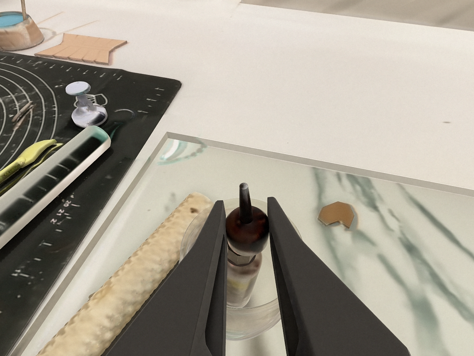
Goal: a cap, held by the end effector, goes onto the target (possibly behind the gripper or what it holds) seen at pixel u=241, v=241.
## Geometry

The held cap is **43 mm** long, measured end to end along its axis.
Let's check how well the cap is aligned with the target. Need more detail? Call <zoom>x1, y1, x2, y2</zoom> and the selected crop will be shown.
<zoom>190, 170, 300, 280</zoom>
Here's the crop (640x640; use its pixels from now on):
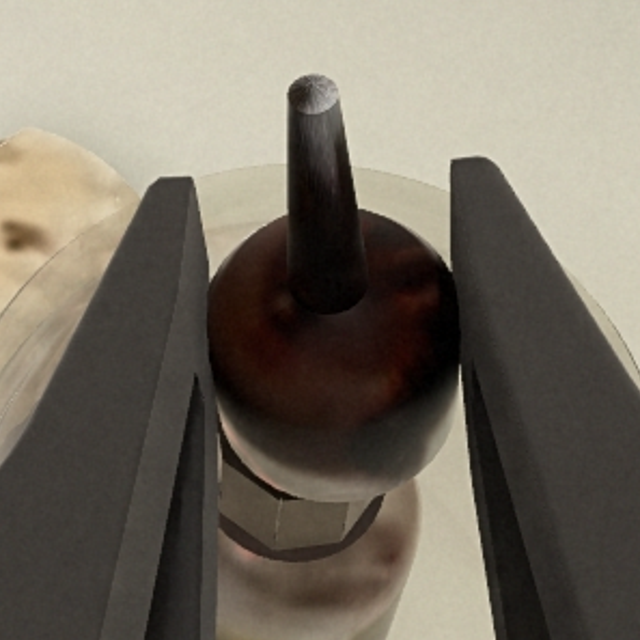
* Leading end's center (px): (338, 395)
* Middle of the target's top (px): (301, 417)
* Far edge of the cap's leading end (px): (353, 292)
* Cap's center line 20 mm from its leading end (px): (327, 272)
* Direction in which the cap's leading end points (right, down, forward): [0.07, 0.63, 0.77]
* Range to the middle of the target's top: 14.4 cm
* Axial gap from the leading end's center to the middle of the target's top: 4.4 mm
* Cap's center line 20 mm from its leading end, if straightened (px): (360, 269)
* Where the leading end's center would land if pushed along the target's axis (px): (333, 420)
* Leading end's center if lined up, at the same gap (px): (305, 393)
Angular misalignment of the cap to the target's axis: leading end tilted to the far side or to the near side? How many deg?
Far side, 2°
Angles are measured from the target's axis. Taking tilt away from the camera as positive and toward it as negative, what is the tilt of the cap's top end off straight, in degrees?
-2°
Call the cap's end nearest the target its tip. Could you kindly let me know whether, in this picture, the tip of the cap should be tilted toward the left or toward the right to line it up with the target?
The tip should be tilted toward the left.
